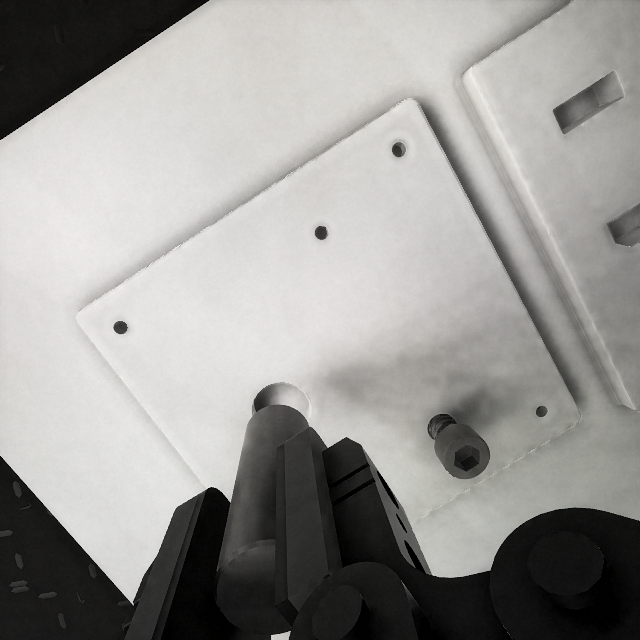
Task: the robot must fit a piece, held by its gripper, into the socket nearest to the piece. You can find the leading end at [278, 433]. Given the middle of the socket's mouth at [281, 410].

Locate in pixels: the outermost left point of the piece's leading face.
[245, 433]
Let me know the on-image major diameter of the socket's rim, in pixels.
58
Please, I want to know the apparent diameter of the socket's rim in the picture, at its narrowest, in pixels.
54
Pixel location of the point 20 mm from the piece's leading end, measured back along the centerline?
[275, 478]
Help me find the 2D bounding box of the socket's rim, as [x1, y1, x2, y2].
[252, 382, 310, 437]
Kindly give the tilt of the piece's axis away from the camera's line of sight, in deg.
26
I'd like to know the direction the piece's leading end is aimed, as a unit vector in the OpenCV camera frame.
[-0.07, -0.21, 0.98]
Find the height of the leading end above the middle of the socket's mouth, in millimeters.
20.5
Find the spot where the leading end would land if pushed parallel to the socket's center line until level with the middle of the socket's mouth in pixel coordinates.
[278, 403]
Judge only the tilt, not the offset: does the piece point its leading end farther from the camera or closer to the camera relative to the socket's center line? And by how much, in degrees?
1 deg closer
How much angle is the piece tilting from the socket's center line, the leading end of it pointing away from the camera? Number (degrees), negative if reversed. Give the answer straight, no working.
-1
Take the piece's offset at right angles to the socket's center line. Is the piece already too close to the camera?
Yes
